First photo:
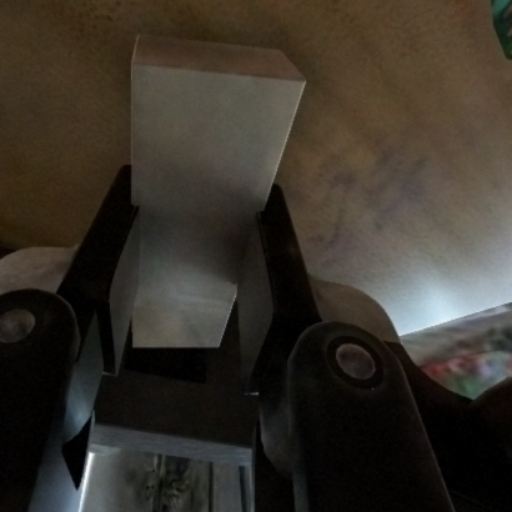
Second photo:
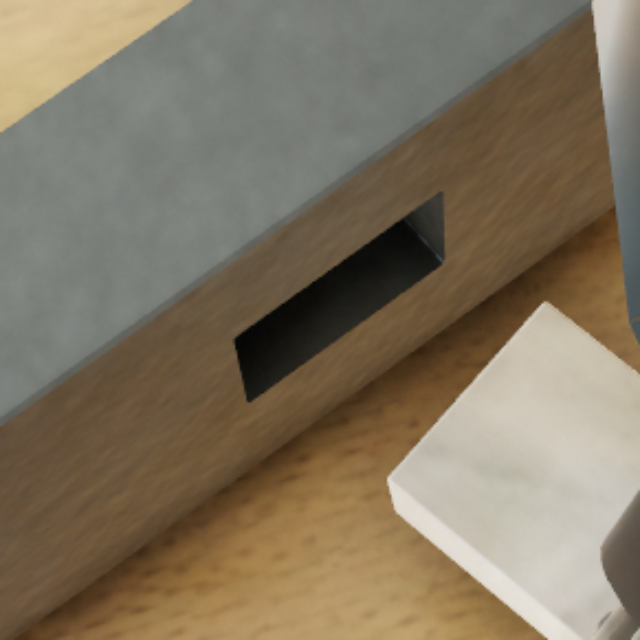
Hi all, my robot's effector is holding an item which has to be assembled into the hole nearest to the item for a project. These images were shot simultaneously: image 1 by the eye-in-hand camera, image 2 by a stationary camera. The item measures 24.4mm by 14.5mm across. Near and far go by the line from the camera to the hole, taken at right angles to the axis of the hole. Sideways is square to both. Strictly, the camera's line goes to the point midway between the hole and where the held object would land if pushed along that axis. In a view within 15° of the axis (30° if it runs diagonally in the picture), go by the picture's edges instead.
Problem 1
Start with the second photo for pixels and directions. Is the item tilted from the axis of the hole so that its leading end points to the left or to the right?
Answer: Left

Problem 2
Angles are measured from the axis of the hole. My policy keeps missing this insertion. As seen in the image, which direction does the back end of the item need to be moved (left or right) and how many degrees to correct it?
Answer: Left, 10 degrees

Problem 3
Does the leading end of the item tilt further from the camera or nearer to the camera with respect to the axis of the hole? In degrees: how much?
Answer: Nearer, 7°

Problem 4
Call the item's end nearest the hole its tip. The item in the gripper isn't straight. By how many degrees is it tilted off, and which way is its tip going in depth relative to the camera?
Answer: 7°, tip toward the camera

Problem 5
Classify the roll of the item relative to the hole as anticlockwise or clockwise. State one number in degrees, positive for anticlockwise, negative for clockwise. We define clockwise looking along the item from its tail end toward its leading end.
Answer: 7

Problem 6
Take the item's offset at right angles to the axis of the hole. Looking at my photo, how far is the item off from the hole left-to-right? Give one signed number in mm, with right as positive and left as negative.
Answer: +2.4 mm

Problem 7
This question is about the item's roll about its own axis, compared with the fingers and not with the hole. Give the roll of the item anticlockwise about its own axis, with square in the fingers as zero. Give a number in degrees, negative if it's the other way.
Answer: 8
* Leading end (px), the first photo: (175, 325)
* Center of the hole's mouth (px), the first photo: (168, 350)
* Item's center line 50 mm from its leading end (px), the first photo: (196, 187)
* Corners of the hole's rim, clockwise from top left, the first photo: (133, 319), (207, 334), (205, 384), (123, 369)
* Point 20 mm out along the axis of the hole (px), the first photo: (185, 323)
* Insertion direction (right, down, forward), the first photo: [-0.30, 0.65, 0.70]
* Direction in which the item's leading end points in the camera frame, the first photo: [-0.11, 0.74, 0.66]
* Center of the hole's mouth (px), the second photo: (343, 299)
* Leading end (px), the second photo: (467, 407)
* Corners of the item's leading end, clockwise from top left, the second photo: (544, 298), (544, 339), (393, 510), (385, 479)
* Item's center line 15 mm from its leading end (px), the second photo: (581, 499)
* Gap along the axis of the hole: 17.7 mm
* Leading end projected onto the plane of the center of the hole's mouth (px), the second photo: (361, 286)
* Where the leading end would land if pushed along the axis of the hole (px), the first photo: (161, 349)
